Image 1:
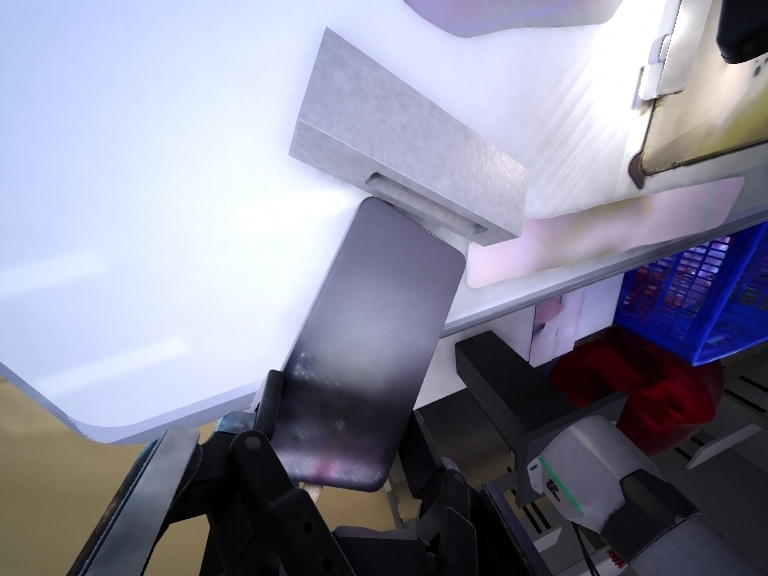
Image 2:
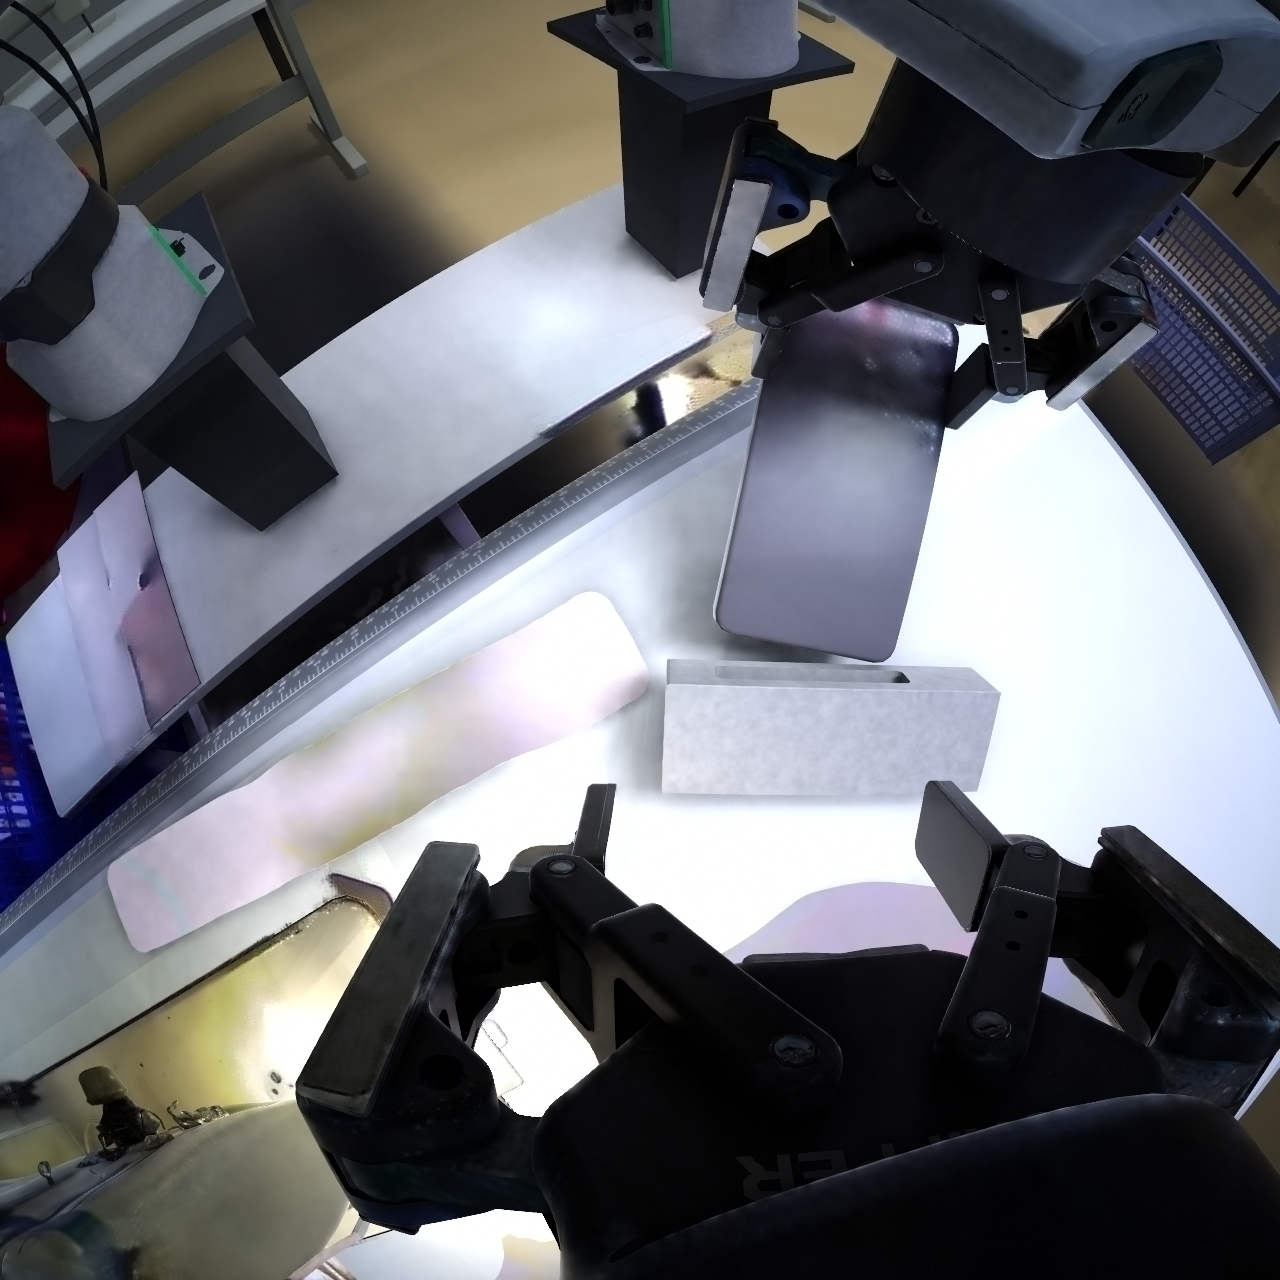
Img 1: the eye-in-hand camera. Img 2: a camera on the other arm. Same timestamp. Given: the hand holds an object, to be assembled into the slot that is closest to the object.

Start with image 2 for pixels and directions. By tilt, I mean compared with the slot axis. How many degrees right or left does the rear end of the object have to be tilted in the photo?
8.0° left.
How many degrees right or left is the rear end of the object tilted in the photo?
8.0° right.
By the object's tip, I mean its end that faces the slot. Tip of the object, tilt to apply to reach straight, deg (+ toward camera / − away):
-7.3°
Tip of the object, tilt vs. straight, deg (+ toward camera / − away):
7.3°
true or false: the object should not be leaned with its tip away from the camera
false
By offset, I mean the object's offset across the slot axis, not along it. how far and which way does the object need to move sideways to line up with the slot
6.4 mm right
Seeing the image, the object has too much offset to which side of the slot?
The left
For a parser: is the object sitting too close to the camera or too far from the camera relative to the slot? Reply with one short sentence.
It is too far from the camera.
